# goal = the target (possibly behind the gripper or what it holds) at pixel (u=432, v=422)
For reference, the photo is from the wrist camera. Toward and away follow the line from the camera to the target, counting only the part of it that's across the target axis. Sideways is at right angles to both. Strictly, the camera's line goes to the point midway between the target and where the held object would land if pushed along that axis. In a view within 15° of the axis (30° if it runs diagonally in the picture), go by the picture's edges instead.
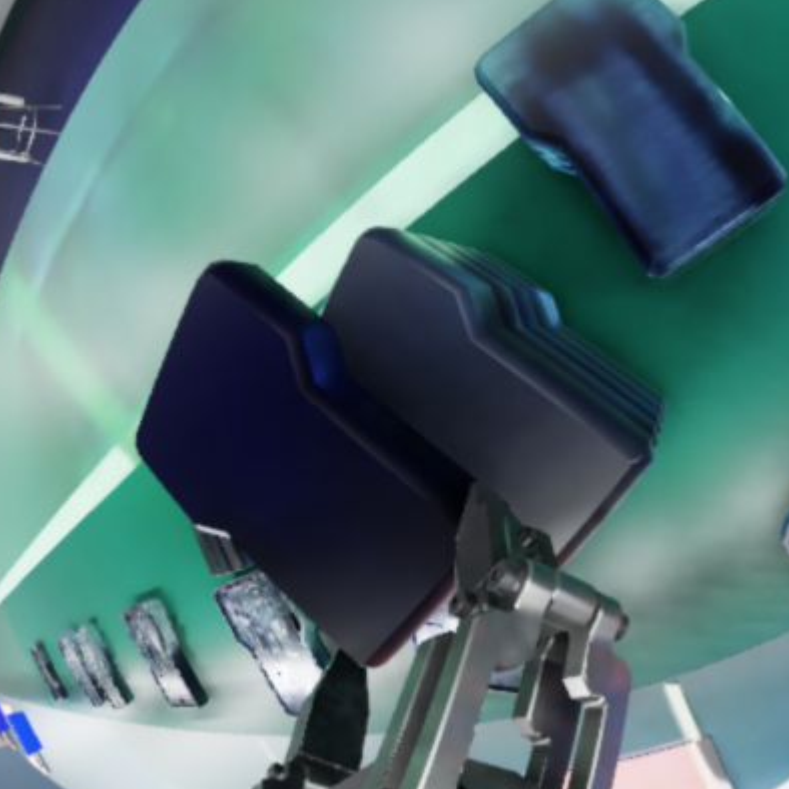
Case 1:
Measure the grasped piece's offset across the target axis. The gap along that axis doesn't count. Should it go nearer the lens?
Yes
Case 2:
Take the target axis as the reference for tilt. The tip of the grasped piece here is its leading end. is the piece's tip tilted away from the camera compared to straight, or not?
yes
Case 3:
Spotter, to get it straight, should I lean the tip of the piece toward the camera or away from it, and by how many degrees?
Toward the camera, 5.4°
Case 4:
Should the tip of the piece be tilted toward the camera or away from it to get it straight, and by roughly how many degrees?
Toward the camera, 5.4°
